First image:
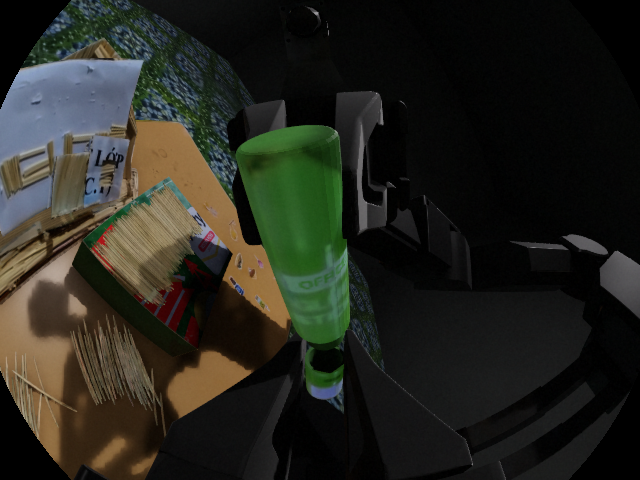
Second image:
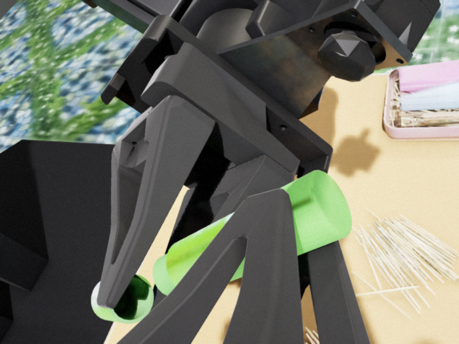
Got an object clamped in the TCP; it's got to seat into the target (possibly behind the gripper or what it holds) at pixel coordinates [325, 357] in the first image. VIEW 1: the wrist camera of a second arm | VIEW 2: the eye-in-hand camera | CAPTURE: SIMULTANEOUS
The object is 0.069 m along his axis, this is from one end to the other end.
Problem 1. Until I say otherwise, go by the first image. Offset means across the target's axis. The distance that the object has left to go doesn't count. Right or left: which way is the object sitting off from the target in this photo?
left
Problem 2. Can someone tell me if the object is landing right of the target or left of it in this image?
It's landing left of it.
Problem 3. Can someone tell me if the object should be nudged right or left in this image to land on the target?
It should be nudged right.
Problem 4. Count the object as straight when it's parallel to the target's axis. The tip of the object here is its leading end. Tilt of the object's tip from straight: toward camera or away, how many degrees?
Away, 18°
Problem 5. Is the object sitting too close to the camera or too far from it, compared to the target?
Too close
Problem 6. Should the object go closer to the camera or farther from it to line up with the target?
Farther
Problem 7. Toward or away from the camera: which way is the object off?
Toward the camera
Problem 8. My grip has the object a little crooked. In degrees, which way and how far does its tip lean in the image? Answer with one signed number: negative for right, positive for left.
-6°
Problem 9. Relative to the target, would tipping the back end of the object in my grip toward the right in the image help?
Yes
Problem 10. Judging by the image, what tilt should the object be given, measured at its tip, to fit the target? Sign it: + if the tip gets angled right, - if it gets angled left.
-6°
